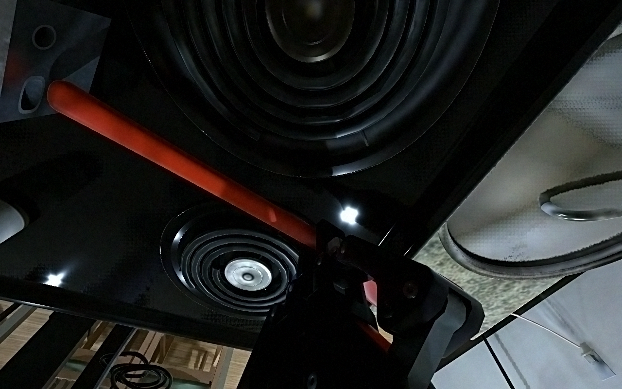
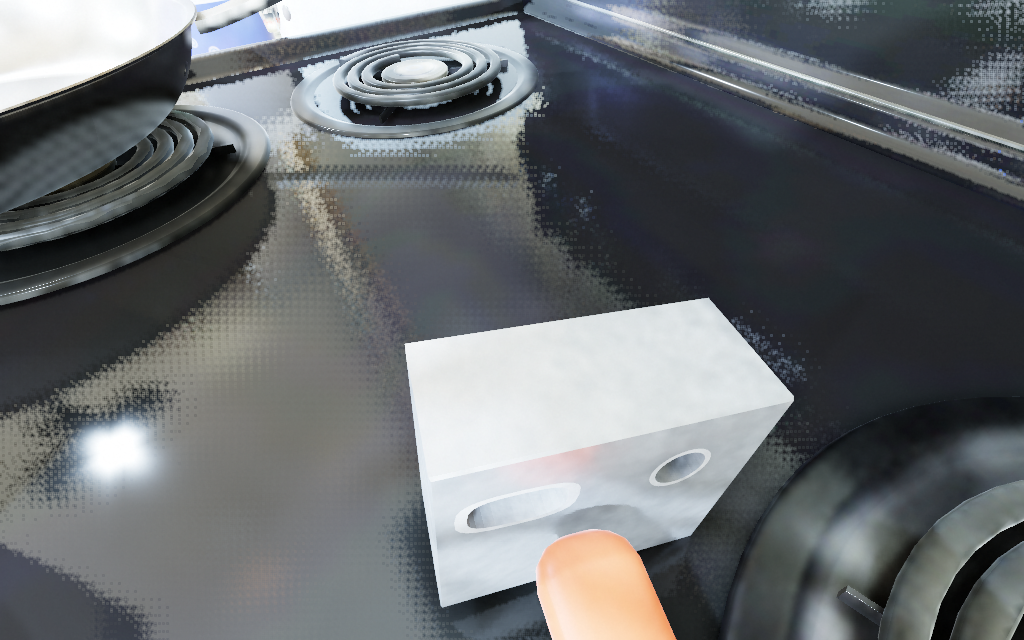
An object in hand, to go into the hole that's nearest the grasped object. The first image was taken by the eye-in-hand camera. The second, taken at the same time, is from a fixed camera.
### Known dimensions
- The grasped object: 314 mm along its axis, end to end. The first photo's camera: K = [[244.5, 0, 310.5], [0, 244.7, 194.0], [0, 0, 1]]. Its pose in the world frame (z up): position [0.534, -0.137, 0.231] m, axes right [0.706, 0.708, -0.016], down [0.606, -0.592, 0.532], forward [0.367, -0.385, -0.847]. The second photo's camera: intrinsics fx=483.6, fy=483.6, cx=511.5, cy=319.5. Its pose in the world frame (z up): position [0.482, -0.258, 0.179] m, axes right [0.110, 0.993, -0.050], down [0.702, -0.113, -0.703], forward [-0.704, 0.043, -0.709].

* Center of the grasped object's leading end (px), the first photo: (51, 89)
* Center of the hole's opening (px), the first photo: (31, 95)
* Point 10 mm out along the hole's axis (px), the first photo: (53, 106)
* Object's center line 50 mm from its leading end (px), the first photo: (148, 144)
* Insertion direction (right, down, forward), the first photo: [-0.82, -0.50, -0.30]
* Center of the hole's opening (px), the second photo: (519, 508)
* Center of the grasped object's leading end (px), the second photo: (575, 537)
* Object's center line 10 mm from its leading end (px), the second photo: (600, 603)
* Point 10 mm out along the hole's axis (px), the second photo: (537, 569)
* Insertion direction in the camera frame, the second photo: [-0.28, -0.67, 0.69]
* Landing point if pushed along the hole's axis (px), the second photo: (561, 500)
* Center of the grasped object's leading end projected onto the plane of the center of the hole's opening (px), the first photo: (36, 81)
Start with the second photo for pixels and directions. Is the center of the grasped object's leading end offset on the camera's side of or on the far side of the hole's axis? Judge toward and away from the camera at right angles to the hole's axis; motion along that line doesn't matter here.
Far side
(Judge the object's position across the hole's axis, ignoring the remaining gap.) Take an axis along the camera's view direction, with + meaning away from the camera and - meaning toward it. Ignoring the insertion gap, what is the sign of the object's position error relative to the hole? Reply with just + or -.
+
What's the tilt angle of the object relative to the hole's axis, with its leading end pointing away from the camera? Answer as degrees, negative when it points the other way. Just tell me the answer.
1
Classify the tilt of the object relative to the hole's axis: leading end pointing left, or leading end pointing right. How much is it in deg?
0°
